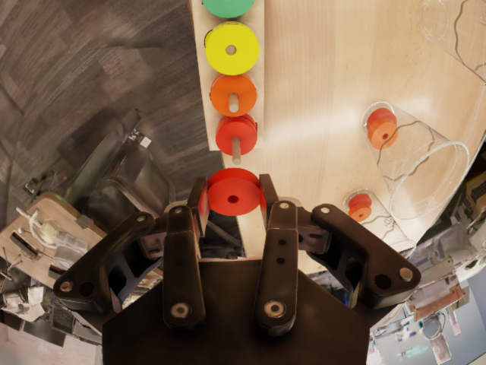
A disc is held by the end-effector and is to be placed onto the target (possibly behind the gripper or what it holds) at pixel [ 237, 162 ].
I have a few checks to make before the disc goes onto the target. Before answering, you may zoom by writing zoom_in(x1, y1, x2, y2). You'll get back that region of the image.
zoom_in(180, 110, 280, 210)
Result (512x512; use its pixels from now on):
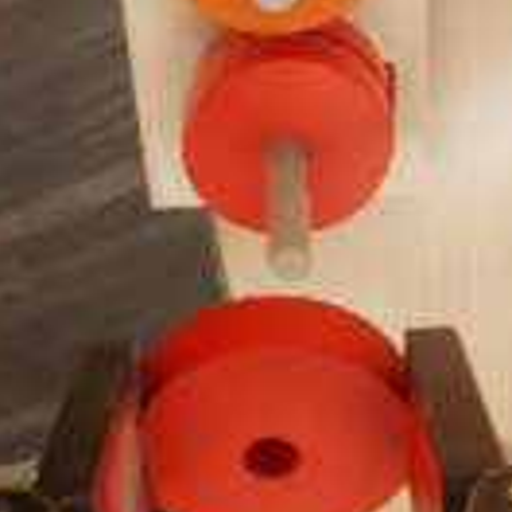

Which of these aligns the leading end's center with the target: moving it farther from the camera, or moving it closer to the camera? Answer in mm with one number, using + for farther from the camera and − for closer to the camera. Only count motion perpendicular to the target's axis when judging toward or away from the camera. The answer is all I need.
1.6
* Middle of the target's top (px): (291,267)
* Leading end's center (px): (273,398)
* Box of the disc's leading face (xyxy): [135, 292, 410, 489]
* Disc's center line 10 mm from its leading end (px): (275,455)
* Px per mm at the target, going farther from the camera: 5.1
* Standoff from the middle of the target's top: 29.6 mm
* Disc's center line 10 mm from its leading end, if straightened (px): (276,454)
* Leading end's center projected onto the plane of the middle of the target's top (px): (267,259)
